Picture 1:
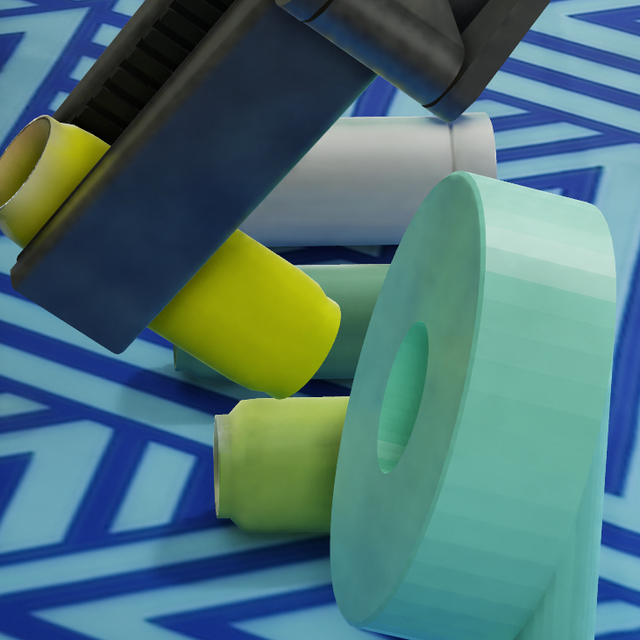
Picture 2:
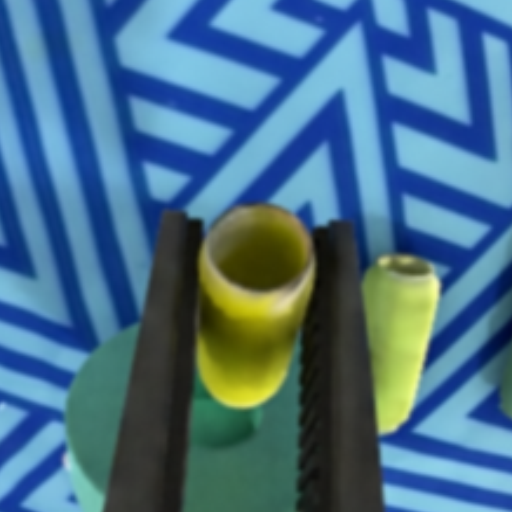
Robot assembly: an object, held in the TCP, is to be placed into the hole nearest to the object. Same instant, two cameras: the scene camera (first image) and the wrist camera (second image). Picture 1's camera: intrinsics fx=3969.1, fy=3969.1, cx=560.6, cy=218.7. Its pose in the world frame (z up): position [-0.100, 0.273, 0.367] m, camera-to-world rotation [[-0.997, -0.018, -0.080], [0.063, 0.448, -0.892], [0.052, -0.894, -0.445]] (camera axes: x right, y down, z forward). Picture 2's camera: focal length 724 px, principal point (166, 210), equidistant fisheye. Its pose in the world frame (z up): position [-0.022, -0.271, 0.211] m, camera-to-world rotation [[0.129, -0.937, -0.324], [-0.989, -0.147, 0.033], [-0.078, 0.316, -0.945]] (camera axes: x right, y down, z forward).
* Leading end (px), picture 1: (304, 350)
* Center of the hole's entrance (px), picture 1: (402, 397)
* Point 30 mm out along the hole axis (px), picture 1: (223, 354)
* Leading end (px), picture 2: (241, 371)
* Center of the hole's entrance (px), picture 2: (212, 409)
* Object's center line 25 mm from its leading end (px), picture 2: (248, 327)
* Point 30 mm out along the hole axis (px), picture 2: (222, 325)
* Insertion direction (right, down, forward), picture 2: [-0.03, 0.82, 0.57]
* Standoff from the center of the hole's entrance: 16.4 mm
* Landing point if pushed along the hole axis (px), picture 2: (234, 414)
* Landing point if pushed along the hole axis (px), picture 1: (401, 373)
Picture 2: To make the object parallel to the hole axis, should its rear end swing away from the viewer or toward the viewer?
Away
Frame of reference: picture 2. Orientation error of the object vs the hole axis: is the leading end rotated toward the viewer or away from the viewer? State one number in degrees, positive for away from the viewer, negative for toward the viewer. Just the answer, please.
+21
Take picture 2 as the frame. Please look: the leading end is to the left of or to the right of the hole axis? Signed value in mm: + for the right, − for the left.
+5.8
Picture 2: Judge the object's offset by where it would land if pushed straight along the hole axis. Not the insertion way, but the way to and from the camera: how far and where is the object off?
0.9 mm too close to the camera
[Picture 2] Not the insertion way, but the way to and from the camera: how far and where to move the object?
0.9 mm farther from the camera
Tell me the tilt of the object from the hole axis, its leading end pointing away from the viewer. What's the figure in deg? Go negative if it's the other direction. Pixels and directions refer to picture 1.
+11
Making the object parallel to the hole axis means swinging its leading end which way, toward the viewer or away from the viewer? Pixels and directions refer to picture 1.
Toward
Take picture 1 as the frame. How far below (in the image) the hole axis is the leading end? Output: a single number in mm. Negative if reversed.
-3.7
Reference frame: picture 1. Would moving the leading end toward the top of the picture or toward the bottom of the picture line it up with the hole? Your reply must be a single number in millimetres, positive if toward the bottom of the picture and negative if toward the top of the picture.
+3.7
